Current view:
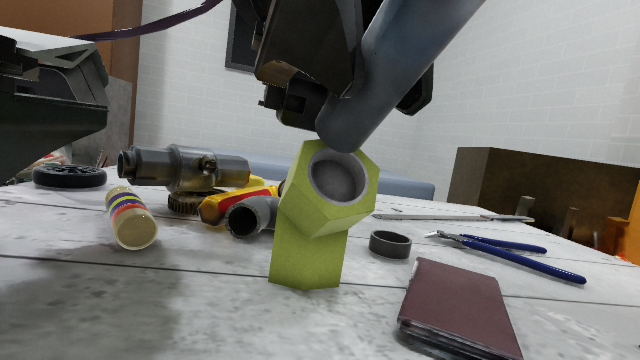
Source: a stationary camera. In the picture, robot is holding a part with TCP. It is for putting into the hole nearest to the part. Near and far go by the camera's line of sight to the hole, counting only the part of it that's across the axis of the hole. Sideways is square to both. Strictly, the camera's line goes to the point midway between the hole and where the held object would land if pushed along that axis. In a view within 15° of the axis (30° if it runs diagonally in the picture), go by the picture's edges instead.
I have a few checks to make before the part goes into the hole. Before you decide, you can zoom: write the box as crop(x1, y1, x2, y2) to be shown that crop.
crop(150, 0, 500, 350)
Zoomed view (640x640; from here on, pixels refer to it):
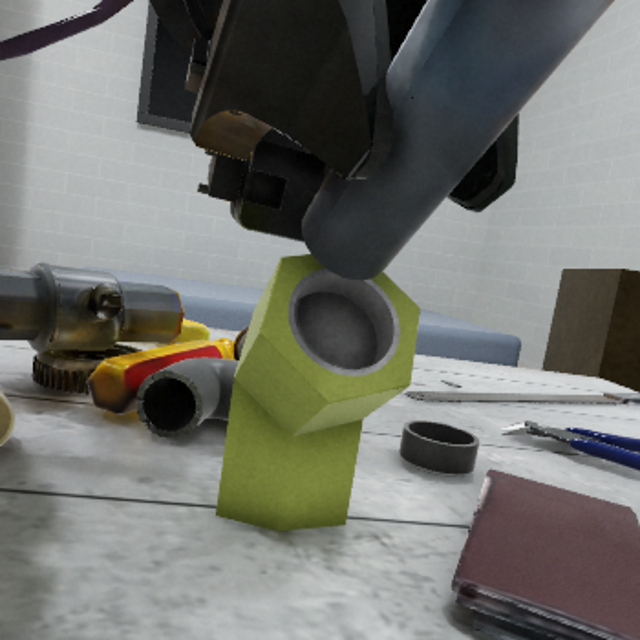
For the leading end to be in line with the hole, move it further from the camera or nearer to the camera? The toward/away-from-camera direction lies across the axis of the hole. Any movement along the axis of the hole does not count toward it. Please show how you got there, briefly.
Leading end at (346, 240), hole at (345, 319)
Gap along the axis ≈ 5.8 mm
Pushed straight in, it lands at (338, 251)
Its miss has a component of 50.0 px further from the camera
Scale that way ≈ 2.99 px/mm
Offset = 50.0 / 2.99 = 16.7 mm
Answer: Nearer
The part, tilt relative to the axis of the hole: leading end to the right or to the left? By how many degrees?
1° left
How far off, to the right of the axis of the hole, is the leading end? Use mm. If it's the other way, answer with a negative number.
-12.5
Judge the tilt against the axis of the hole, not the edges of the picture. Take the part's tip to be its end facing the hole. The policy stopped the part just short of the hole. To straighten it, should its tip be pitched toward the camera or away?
Its tip should be pitched away from the camera.
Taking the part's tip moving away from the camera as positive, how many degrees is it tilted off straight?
-6°
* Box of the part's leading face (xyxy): [301, 202, 388, 280]
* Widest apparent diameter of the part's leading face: 97 px
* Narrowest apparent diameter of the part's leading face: 67 px
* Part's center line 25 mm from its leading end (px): (391, 176)
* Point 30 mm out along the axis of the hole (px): (395, 260)
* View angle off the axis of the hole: 34°
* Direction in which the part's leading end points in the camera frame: [-0.37, 0.47, 0.80]
